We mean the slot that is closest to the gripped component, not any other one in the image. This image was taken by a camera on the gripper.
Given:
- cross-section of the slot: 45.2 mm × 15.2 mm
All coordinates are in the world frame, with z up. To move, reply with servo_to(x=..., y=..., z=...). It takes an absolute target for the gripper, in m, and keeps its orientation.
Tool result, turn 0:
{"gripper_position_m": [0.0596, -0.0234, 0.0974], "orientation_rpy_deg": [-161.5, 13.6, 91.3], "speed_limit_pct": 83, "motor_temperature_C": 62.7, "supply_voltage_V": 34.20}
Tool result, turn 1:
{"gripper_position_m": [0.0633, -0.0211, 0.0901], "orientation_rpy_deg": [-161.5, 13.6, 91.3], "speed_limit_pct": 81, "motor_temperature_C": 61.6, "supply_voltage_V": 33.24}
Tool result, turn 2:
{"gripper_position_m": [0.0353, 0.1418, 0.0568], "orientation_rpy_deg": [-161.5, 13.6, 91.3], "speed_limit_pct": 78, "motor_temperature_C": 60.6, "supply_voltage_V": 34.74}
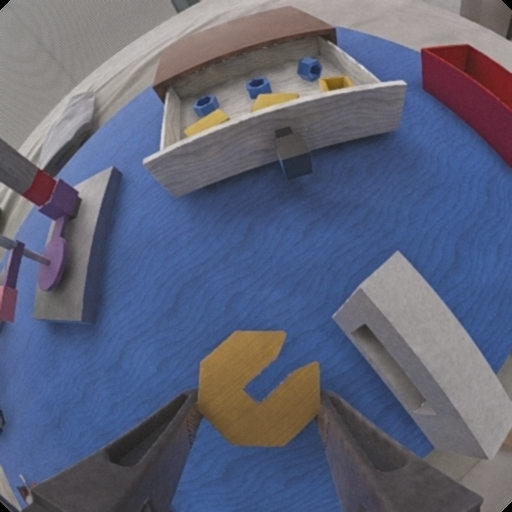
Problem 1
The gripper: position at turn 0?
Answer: [0.0596, -0.0234, 0.0974]

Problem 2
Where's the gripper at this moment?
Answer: [0.0353, 0.1418, 0.0568]
